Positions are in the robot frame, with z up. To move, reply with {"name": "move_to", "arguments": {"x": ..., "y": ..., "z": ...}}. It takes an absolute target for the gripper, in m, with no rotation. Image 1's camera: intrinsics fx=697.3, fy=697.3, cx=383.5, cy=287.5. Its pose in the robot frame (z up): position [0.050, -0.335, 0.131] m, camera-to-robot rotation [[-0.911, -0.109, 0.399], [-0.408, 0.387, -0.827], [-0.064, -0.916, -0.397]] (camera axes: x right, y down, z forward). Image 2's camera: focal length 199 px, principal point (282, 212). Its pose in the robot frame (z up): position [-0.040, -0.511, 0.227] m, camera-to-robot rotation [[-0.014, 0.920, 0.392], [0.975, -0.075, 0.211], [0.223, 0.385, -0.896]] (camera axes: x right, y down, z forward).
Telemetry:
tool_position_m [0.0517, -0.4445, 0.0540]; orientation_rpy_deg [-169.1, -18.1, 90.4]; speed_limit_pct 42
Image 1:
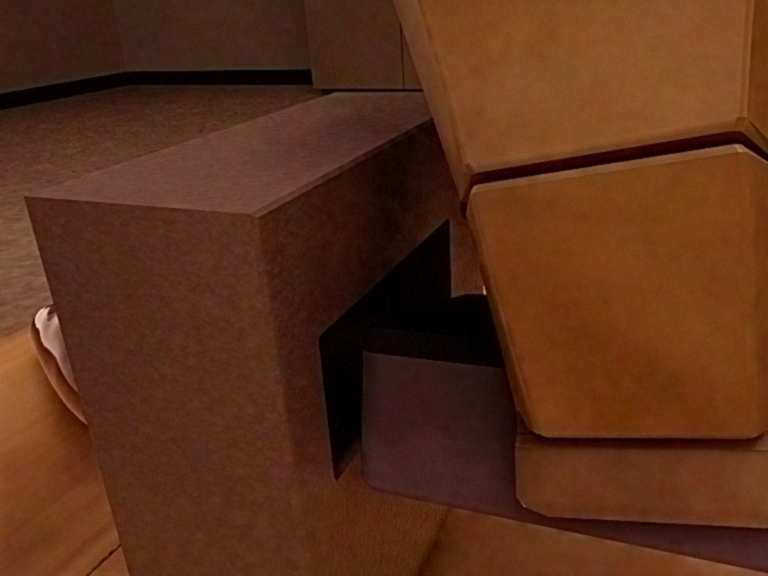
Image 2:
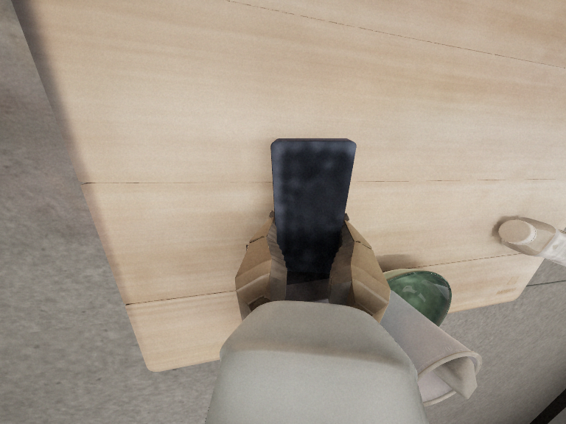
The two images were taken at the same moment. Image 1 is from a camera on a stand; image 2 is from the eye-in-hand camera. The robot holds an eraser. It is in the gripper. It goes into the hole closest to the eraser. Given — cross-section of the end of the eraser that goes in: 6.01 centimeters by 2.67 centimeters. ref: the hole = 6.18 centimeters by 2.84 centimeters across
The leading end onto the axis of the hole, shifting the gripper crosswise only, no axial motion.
{"name": "move_to", "arguments": {"x": 0.0517, "y": -0.4470, "z": 0.0614}}
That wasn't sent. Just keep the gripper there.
{"name": "move_to", "arguments": {"x": 0.0517, "y": -0.4445, "z": 0.0540}}
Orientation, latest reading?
[-169.1, -18.1, 90.4]
